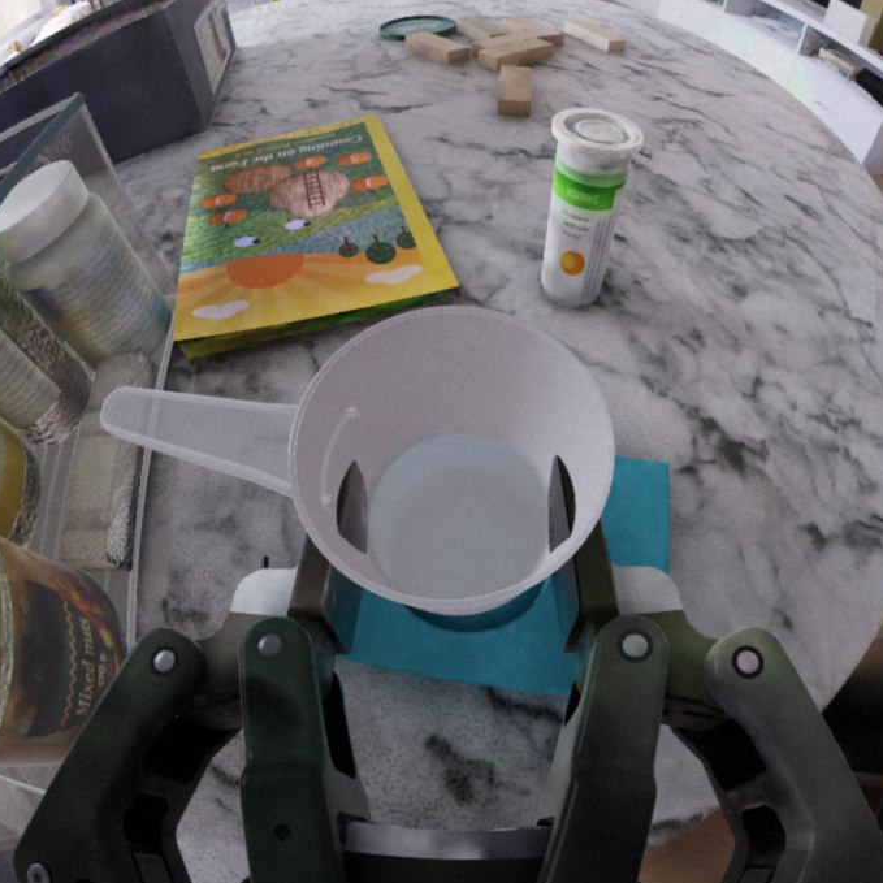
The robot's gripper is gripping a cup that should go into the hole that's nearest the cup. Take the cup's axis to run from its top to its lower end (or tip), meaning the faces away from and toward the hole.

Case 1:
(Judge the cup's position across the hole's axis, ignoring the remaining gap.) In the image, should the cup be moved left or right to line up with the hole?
Right
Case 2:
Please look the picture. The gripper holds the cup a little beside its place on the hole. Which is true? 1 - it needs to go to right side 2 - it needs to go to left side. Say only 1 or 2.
1
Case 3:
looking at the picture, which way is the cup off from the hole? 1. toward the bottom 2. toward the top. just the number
1
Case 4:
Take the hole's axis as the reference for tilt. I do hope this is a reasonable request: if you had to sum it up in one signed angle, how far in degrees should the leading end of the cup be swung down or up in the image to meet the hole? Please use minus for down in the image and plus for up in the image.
-5°
